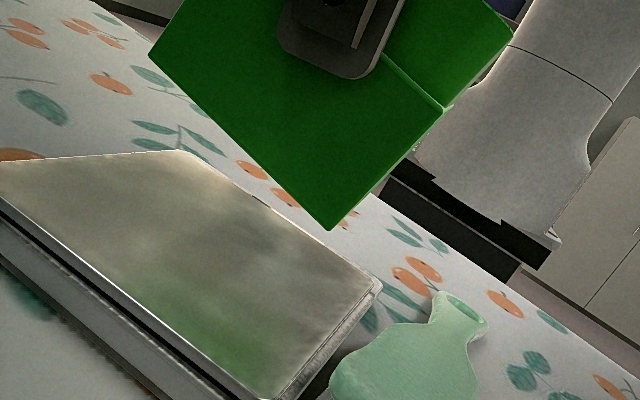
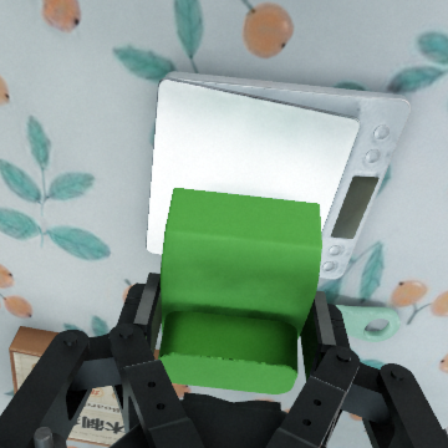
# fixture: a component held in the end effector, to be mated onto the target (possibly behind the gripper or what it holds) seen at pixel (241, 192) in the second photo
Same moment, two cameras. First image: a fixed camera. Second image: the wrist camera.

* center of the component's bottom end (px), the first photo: (279, 133)
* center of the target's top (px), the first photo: (210, 234)
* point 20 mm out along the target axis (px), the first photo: (237, 182)
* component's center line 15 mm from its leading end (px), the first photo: (312, 94)
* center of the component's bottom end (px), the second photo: (238, 244)
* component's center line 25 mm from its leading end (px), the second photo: (235, 286)
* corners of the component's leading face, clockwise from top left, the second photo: (173, 186), (320, 202), (291, 291), (173, 278)
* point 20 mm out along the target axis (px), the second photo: (241, 212)
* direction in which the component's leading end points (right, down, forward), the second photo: [0.09, -0.79, 0.60]
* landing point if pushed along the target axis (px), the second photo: (240, 200)
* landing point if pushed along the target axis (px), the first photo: (222, 242)
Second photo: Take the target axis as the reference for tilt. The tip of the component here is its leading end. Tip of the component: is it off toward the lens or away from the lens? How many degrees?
Toward the lens, 12°
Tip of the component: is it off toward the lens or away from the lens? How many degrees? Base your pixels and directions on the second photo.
Toward the lens, 12°
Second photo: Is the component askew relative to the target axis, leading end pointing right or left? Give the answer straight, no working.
right
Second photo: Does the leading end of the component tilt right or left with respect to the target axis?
right
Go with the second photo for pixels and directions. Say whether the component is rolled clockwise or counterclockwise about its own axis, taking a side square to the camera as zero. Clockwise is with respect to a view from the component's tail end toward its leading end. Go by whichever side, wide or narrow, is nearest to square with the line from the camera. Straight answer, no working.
clockwise
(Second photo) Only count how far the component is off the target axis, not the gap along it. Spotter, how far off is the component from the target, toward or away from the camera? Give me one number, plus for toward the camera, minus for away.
-5 mm
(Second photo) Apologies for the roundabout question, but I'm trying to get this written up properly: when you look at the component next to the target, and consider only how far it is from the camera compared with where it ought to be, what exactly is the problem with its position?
It's too far from the camera
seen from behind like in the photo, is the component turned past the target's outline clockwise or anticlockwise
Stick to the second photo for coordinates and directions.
anticlockwise
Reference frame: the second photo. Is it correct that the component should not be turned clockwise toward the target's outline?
No
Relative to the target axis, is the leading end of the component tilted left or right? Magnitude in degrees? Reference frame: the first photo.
12° left
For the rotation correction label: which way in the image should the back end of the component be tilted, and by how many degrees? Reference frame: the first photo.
Left, 12°
